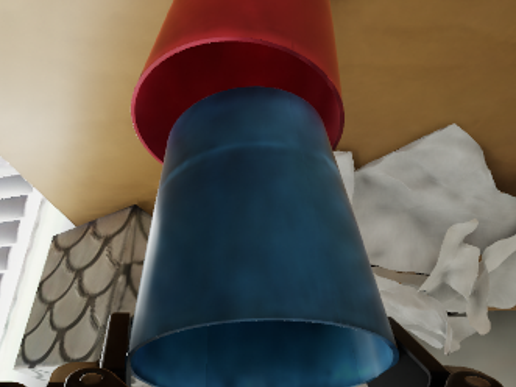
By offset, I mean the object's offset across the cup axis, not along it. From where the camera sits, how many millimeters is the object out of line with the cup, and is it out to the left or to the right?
4.9 mm, to the right

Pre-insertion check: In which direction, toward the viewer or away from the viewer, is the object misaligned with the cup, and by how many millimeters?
Away from the viewer, 2.4 mm

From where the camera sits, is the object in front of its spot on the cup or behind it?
behind

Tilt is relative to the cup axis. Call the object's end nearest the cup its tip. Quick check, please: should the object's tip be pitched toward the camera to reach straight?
Yes

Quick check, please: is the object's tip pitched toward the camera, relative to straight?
No

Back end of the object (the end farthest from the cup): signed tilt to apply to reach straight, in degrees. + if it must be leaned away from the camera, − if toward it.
1.9°

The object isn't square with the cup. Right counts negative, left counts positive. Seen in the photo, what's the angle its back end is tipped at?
-8.4°
